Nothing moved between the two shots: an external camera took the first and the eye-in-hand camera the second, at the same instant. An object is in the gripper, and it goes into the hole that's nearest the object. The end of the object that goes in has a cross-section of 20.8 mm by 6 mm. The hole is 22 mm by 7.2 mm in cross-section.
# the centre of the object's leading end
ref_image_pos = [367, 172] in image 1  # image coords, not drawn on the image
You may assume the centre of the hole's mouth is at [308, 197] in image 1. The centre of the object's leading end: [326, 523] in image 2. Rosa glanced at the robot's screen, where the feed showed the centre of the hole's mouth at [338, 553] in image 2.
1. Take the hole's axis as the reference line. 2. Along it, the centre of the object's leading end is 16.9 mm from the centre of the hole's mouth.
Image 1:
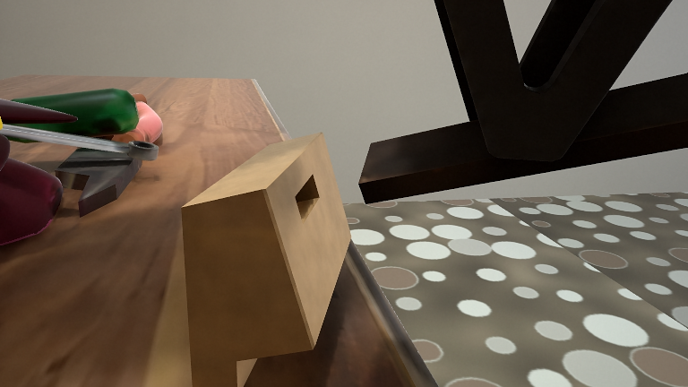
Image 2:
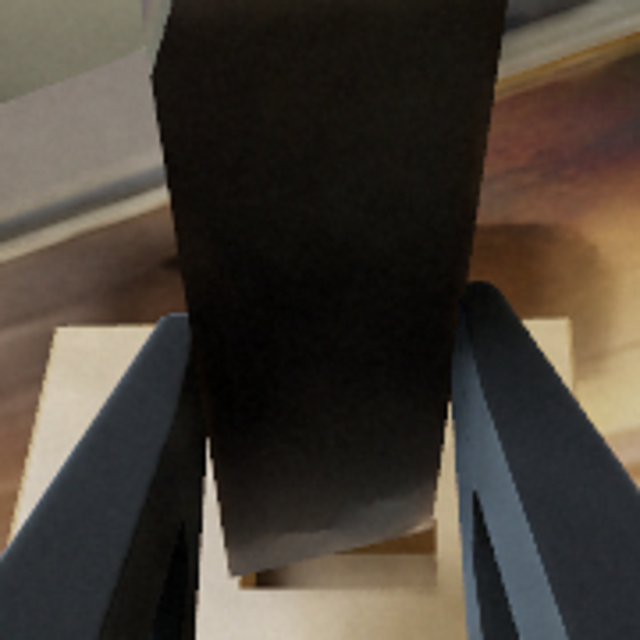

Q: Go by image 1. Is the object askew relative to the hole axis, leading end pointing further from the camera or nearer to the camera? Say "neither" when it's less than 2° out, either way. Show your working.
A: If it were straight, the object would be seen about 81° from end-on
It's seen about 76° from end-on
Its tail end leans 81 - 76 = 5° nearer to the camera, so its leading end points further from the camera
Answer: further
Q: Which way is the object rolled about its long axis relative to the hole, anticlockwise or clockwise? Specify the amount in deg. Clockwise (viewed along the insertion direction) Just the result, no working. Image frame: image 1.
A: anticlockwise, 15°
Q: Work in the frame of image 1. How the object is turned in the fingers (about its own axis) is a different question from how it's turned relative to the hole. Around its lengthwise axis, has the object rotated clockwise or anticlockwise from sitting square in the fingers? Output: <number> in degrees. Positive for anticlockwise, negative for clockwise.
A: 12
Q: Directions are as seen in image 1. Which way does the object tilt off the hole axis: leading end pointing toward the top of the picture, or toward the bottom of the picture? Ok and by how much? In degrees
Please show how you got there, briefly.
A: Leading end at [367, 172]
50 mm back along its center line: [578, 130]
If it were straight, that would be at [573, 126]
The difference has a component of 5.1 px toward the bottom of the picture
At about 4.35 px/mm, that's 5.1 / 4.35 = 1.2 mm
Its tail end leans asin(1.2 / 50) = 1° that way, so its leading end points toward the top of the picture
Answer: up, 1°
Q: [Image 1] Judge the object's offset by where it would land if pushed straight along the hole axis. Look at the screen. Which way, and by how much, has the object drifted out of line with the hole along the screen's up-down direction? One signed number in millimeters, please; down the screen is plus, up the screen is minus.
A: -3.0 mm
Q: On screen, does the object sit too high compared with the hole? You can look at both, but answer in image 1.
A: Yes
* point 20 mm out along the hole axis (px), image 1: [382, 181]
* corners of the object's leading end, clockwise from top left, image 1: [368, 143], [374, 162], [365, 204], [358, 183]
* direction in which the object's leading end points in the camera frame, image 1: [-0.94, 0.18, 0.30]
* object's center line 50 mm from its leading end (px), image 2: [327, 259]
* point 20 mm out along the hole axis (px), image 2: [321, 477]
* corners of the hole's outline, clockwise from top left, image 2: [245, 519], [436, 517], [437, 588], [238, 589]
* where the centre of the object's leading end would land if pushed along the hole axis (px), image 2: [340, 585]
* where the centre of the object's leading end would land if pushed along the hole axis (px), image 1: [304, 186]
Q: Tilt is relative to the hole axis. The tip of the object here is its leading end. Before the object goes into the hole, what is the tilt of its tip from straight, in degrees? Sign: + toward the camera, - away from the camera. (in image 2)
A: -2°
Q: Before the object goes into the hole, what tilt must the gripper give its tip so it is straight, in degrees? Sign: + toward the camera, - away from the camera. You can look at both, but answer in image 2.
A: +2°
